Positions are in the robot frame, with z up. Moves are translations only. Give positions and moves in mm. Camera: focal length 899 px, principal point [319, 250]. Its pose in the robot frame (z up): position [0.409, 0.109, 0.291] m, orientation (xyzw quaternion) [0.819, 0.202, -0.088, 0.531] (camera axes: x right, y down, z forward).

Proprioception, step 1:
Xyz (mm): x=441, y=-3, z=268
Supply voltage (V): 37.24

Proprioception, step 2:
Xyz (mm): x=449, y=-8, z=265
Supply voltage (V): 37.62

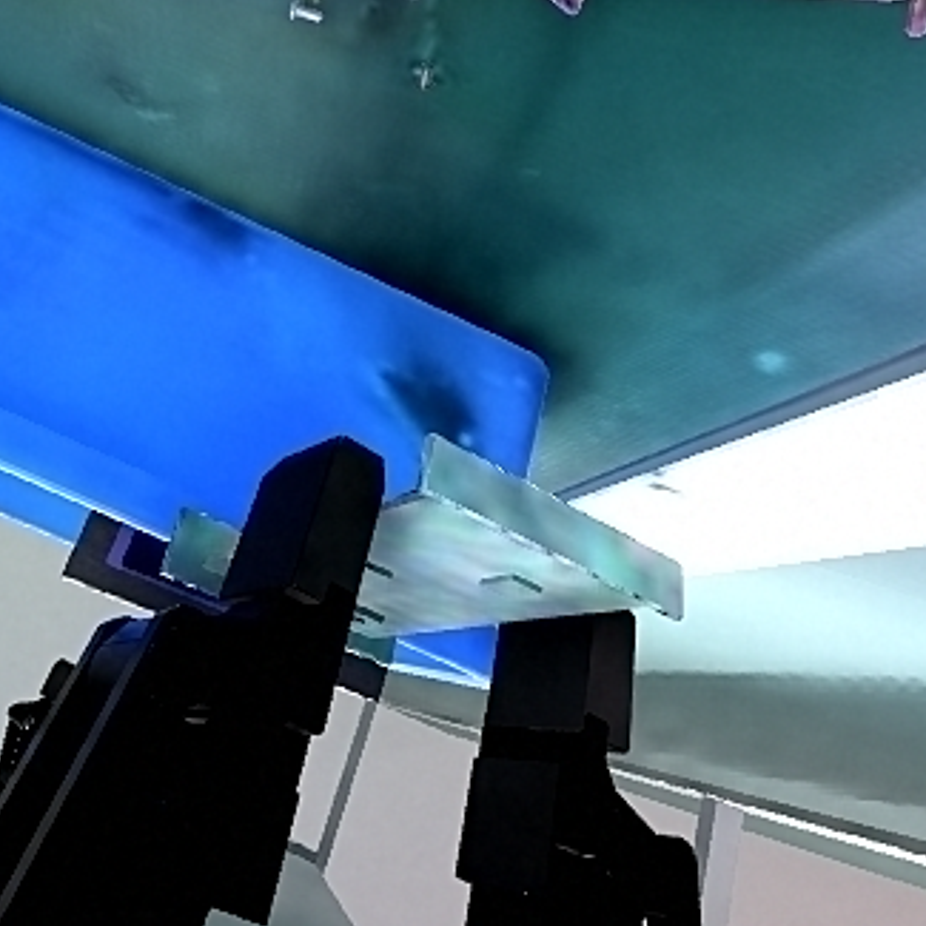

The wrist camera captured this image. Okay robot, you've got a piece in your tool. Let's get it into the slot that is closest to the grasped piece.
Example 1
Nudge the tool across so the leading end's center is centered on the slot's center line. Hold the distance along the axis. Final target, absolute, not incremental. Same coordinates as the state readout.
x=446, y=-8, z=262

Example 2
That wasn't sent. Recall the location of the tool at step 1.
x=441, y=-3, z=268

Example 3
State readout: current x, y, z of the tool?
x=449, y=-8, z=265
